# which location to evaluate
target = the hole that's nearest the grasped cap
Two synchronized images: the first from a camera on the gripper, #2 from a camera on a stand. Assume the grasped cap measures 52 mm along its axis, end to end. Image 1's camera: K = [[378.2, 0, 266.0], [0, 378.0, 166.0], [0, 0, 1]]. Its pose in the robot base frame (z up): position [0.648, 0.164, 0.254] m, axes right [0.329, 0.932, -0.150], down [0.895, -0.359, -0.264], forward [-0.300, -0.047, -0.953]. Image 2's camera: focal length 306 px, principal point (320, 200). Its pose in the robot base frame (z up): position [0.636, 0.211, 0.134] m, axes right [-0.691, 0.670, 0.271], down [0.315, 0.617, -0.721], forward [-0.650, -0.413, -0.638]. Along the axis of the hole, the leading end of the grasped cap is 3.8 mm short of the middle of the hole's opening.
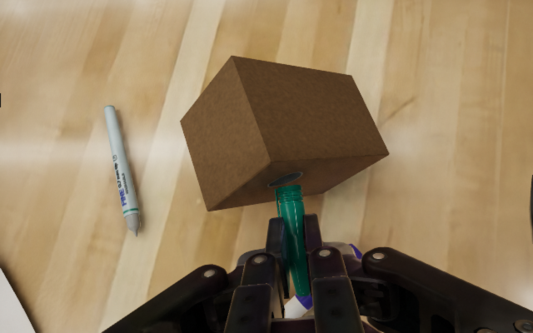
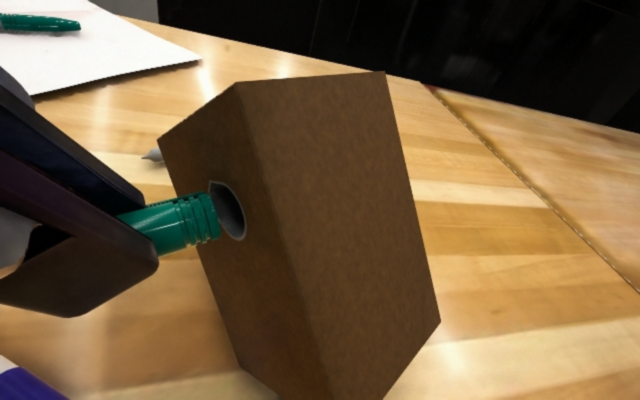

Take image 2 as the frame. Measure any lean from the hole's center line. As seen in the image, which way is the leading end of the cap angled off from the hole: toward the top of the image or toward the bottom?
bottom
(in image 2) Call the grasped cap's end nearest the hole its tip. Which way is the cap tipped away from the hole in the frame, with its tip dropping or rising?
dropping
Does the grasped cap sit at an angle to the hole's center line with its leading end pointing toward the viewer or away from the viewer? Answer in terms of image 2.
Toward
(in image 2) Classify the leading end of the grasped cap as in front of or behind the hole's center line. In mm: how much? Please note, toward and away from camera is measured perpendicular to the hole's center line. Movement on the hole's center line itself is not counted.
0 mm
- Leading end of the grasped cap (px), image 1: (287, 186)
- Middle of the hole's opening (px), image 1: (285, 179)
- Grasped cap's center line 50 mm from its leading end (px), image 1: (303, 291)
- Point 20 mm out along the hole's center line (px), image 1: (299, 217)
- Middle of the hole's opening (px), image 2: (226, 208)
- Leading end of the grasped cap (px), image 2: (213, 213)
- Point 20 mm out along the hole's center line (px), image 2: (146, 238)
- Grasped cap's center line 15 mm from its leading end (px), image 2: (149, 231)
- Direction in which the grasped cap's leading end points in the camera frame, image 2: [0.85, -0.27, 0.45]
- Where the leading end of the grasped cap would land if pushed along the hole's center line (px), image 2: (226, 208)
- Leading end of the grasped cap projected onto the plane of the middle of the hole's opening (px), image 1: (285, 179)
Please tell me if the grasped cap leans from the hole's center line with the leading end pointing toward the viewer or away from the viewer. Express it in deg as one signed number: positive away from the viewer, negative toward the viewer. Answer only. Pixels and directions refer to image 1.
-8.7
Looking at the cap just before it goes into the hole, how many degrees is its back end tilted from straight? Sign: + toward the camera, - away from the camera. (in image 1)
-8.7°
